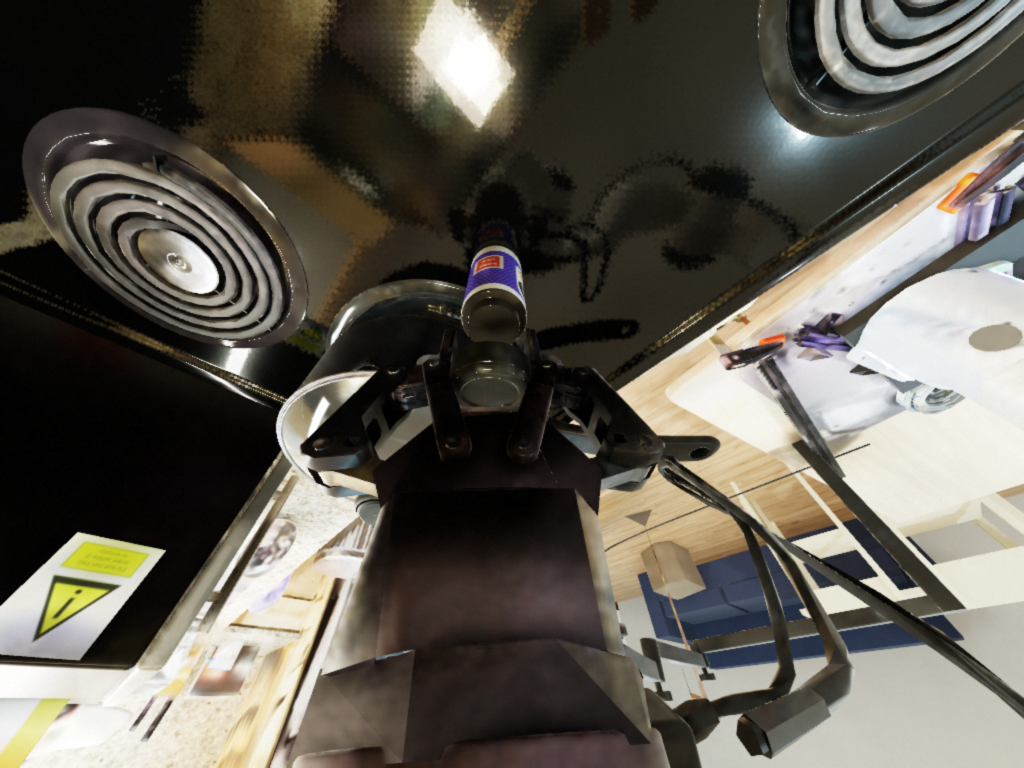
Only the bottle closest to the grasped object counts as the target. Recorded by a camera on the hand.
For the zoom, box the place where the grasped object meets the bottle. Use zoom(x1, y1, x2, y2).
zoom(400, 250, 580, 430)
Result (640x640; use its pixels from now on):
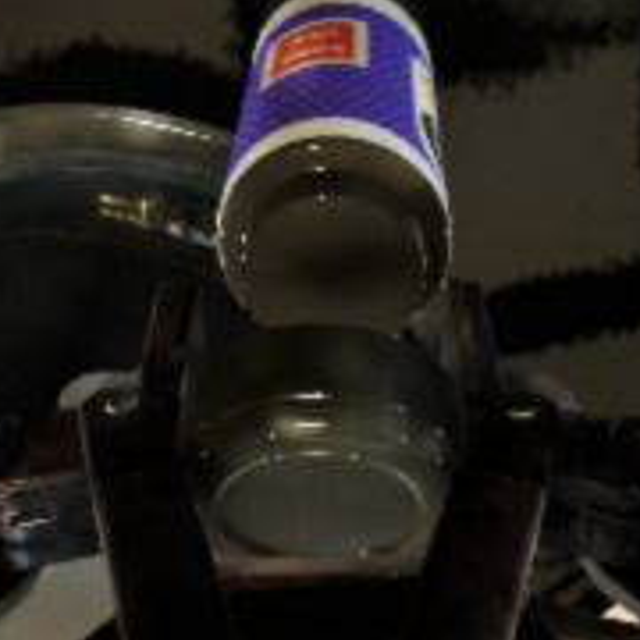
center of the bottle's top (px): x=333, y=280
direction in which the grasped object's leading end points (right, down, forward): [-0.01, -0.83, 0.56]
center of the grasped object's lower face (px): x=323, y=415
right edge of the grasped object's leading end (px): x=463, y=421
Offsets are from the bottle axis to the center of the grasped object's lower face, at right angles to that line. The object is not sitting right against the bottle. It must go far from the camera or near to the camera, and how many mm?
Near to the camera, by 2.1 mm.
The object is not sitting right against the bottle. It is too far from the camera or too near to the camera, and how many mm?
Too far from the camera, by 2.1 mm.
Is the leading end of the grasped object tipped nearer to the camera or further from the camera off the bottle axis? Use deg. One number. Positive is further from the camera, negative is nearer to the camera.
-15.2
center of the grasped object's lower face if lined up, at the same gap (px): x=328, y=405
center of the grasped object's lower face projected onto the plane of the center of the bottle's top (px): x=329, y=290
